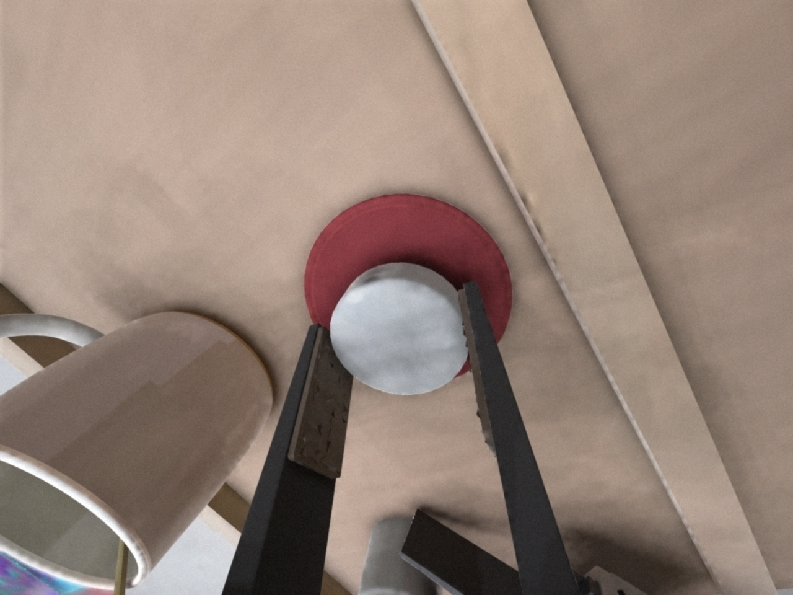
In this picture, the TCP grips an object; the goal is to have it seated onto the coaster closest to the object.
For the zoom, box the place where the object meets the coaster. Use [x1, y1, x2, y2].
[270, 80, 660, 470]
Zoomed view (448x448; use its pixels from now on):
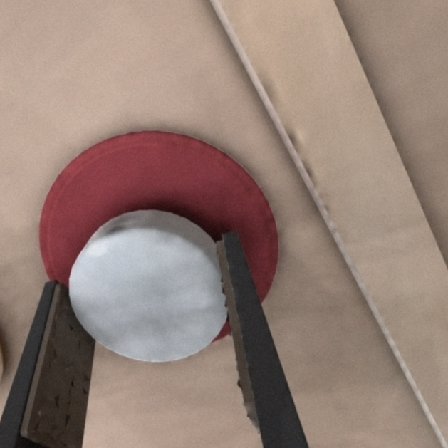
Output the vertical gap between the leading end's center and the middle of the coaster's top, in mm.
11.3
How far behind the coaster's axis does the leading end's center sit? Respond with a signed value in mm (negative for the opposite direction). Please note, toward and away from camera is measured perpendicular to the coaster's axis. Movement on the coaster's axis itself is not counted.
1.3
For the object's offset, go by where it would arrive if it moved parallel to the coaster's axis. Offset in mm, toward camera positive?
-1.3 mm
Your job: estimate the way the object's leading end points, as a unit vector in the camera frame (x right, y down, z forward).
[0.15, -0.46, 0.87]
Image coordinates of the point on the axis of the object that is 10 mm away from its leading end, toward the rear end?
(148,293)
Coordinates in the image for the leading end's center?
(152,276)
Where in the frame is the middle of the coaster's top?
(152,257)
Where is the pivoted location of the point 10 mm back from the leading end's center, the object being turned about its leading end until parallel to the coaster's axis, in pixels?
(148,291)
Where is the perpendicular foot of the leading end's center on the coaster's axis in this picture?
(147,271)
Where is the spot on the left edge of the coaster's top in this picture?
(38,221)
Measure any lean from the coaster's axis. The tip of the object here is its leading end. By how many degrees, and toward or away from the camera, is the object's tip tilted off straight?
3 degrees, toward the camera.
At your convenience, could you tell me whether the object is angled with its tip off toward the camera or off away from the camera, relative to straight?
Toward
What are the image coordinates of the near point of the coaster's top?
(190,135)
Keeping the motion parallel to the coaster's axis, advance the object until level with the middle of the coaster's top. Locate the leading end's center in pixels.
(157,261)
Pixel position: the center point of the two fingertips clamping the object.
(148,285)
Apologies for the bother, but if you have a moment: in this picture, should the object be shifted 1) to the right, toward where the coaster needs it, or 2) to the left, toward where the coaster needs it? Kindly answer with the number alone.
2
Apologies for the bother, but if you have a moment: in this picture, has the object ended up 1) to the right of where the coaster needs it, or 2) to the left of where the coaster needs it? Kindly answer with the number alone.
1
